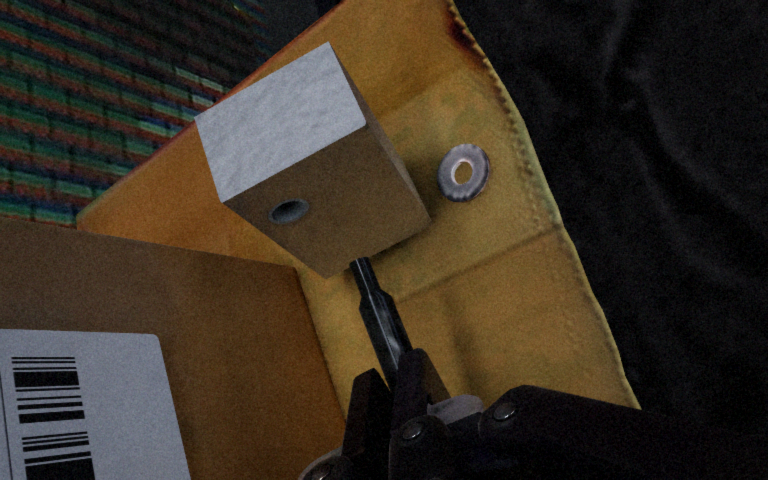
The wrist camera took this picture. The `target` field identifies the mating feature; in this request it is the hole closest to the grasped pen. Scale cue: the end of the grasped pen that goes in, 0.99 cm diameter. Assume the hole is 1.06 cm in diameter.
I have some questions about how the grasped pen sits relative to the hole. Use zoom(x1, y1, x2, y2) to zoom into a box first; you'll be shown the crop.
zoom(200, 100, 460, 360)
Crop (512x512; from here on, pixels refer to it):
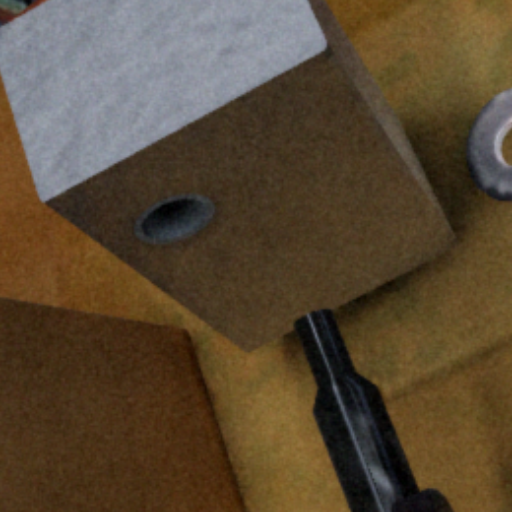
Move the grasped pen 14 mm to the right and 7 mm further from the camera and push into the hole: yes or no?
No. That move goes the wrong way. Swing the grasped pen's rear end 9° nearer to the camera, pivoting on its leading end. Move the grasped pen 14 mm to the left and 7 mm further from the camera. Then slide it straight in.
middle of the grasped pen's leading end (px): (312, 318)
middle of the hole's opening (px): (174, 219)
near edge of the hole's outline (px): (167, 203)
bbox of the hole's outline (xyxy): [142, 199, 207, 239]
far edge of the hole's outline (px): (181, 235)
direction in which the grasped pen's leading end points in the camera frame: [-0.36, -0.88, 0.30]
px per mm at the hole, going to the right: 6.3
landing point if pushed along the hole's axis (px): (250, 165)
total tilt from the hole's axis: 9°
